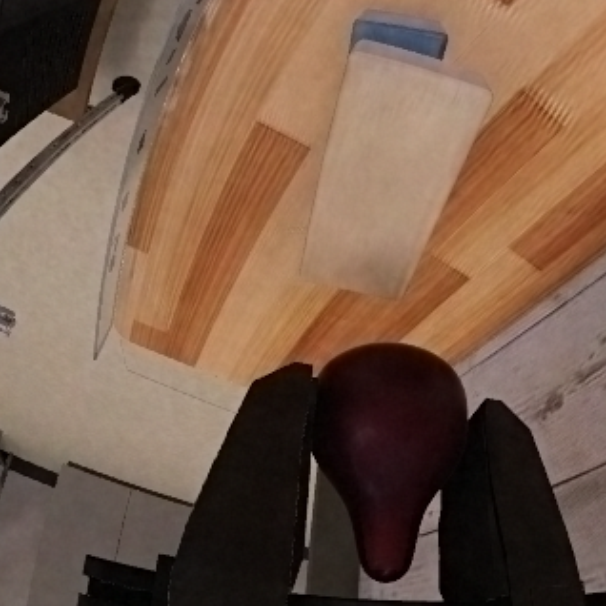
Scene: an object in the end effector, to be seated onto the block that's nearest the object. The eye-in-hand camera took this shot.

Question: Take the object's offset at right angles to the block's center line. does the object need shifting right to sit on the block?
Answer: no
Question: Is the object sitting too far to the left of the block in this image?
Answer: No
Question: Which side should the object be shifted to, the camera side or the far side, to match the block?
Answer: The camera side, 25 mm.
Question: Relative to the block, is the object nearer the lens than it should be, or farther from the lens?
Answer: Farther
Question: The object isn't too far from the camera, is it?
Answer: Yes, it is.
